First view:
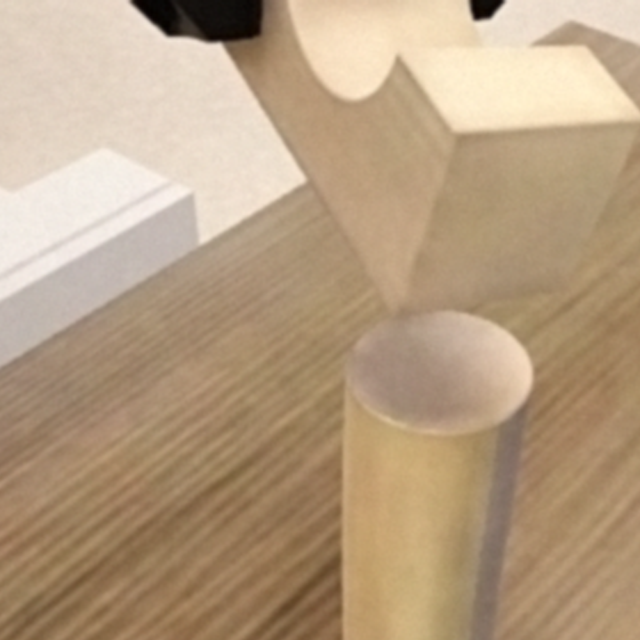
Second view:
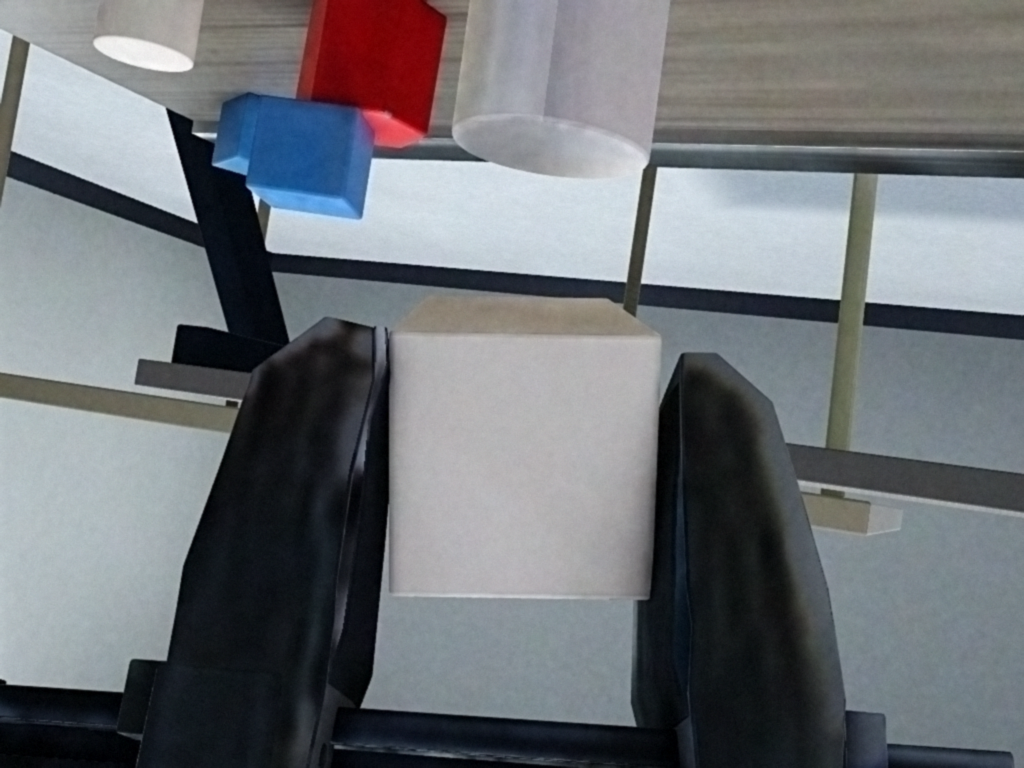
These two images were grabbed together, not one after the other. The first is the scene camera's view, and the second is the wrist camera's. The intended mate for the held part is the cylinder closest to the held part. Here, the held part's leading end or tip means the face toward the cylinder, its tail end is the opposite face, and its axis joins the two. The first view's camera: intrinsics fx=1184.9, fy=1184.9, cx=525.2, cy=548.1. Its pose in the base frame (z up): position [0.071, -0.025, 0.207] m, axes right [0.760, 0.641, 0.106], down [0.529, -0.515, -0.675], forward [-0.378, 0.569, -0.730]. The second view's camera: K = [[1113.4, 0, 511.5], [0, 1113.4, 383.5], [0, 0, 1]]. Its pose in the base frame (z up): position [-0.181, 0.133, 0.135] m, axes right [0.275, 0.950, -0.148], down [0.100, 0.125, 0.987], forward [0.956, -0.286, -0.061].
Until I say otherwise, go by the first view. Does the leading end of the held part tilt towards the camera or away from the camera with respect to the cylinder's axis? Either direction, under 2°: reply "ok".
away
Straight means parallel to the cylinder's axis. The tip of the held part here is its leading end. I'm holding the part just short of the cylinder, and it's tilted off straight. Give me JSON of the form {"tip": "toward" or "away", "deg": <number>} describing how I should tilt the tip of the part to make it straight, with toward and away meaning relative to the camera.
{"tip": "toward", "deg": 6}
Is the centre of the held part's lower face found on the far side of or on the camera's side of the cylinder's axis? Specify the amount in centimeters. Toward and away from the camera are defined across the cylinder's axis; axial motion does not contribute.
far side, 1.5 cm
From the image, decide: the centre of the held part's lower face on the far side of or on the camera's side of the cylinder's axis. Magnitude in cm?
far side, 1.5 cm
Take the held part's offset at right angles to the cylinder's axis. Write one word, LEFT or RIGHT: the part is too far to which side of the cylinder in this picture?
LEFT
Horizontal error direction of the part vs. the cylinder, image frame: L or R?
L
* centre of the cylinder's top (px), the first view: [440, 365]
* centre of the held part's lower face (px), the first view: [385, 156]
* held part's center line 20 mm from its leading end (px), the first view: [419, 34]
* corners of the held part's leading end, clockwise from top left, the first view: [211, 29], [379, 26], [568, 290], [393, 320]
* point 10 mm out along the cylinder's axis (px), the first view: [444, 312]
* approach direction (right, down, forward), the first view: [-0.11, 0.67, 0.73]
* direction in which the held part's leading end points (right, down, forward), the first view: [-0.32, 0.57, 0.76]
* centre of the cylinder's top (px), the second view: [549, 154]
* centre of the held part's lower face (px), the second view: [521, 311]
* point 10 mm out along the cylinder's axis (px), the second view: [539, 219]
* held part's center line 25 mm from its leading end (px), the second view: [517, 495]
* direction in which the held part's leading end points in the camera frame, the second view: [0.02, -0.99, -0.14]
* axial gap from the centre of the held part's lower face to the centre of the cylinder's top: 2.6 cm
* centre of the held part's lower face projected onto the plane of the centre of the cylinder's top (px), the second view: [550, 117]
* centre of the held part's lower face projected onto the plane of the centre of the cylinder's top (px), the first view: [382, 303]
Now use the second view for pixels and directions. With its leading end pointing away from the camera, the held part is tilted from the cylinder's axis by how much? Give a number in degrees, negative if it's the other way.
-12
